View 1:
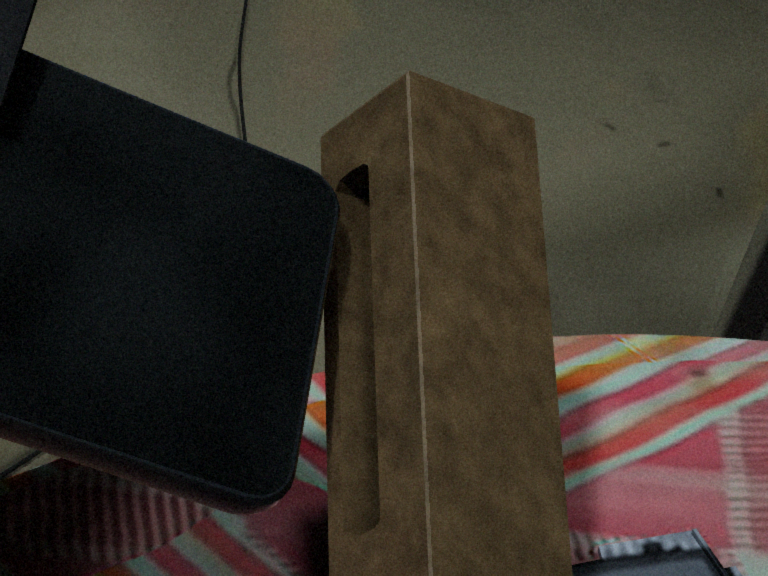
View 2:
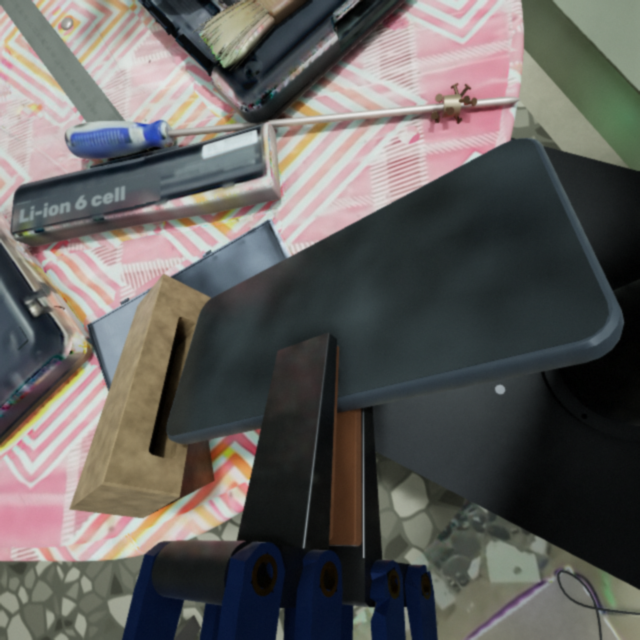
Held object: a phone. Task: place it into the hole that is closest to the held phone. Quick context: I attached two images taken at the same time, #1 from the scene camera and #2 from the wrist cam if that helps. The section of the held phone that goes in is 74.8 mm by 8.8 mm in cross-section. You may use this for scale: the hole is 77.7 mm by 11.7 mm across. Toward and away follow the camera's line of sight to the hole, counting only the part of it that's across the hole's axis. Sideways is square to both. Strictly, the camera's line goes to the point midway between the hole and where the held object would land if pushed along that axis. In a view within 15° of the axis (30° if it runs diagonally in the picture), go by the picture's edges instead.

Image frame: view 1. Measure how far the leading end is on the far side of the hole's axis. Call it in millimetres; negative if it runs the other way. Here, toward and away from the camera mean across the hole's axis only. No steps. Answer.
0
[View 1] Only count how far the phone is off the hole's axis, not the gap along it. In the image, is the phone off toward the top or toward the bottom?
Bottom
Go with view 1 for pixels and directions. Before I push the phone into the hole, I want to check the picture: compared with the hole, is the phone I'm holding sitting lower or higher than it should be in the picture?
lower
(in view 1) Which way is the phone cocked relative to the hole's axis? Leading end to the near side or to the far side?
near side
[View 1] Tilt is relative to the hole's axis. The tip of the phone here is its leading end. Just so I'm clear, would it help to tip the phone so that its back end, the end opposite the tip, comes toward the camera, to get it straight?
Yes
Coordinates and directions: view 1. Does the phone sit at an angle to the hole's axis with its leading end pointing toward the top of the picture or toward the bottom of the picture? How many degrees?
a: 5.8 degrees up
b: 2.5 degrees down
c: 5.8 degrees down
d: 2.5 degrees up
c
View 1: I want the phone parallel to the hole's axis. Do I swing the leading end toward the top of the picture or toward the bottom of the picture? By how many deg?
up, 5.8 degrees
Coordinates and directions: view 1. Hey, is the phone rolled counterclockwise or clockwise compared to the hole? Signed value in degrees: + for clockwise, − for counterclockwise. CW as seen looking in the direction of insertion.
0.0
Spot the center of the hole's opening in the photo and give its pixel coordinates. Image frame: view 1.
(356, 343)
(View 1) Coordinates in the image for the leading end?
(313, 347)
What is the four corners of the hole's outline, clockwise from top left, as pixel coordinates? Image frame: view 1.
(335, 182), (368, 159), (380, 527), (343, 542)
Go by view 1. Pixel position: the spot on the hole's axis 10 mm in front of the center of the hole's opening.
(314, 332)
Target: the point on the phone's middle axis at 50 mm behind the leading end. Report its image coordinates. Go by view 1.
(70, 257)
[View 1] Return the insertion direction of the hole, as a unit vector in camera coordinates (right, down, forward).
[0.80, 0.23, 0.55]
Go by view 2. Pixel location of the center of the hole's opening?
(177, 378)
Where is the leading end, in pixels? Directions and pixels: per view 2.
(190, 367)
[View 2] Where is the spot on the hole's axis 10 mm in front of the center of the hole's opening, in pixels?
(187, 369)
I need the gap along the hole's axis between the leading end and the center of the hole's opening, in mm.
9 mm
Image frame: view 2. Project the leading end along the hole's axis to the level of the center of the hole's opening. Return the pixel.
(180, 375)
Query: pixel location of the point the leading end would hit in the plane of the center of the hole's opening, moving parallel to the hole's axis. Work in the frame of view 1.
(352, 357)
